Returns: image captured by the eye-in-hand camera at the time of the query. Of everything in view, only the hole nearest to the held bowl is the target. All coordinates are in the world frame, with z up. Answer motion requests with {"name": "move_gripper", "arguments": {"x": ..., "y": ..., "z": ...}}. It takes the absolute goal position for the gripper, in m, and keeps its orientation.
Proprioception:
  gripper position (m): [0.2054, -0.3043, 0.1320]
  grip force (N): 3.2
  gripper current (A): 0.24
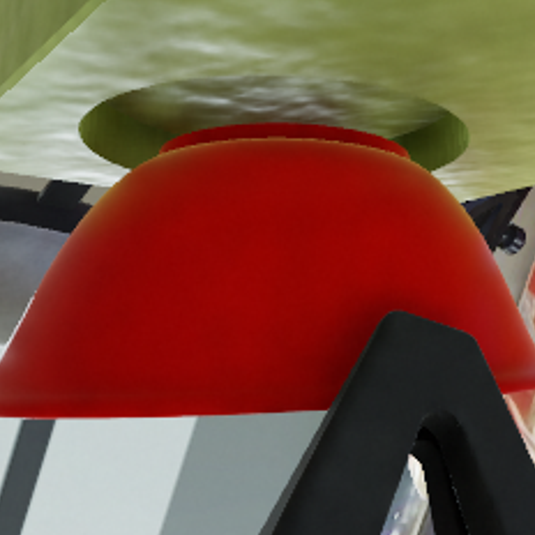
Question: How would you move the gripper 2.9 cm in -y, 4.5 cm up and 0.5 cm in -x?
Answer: {"name": "move_gripper", "arguments": {"x": 0.2004, "y": -0.3333, "z": 0.1770}}
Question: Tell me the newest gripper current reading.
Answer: 0.24 A
